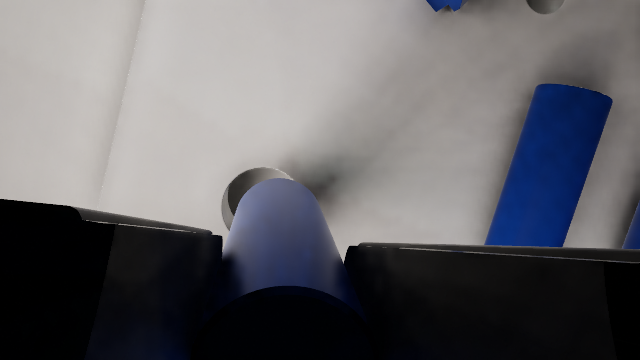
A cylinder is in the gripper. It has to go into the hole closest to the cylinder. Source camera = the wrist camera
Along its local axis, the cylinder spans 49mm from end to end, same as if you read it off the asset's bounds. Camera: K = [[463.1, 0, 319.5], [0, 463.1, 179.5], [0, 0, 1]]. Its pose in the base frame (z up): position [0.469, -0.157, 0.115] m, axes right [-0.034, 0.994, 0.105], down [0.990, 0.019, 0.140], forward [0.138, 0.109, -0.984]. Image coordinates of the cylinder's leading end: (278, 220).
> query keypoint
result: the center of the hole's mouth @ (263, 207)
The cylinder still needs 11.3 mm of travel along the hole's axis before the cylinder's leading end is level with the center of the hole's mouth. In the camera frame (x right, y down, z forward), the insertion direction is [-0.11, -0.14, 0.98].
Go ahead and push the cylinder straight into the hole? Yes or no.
No. Swing the cylinder's back end 2.2° up in the image, pivoting on its leading end. Move the cylinder 3 mm left. Then guide it straight in.
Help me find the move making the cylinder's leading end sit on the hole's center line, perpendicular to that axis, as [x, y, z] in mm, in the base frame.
[0.1, -3.0, 0.0]
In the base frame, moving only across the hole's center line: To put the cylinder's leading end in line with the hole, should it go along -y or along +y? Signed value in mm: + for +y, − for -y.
-3
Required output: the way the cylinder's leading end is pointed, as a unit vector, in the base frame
[-0.04, 0.01, -1.00]
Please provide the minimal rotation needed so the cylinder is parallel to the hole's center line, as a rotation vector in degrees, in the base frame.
[0, -2, 0]
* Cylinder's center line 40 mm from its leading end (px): (283, 326)
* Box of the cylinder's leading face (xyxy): [235, 177, 321, 260]
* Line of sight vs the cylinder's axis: 15.2°
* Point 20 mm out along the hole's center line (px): (261, 232)
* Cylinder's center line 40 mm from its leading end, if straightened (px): (286, 311)
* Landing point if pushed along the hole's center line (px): (277, 207)
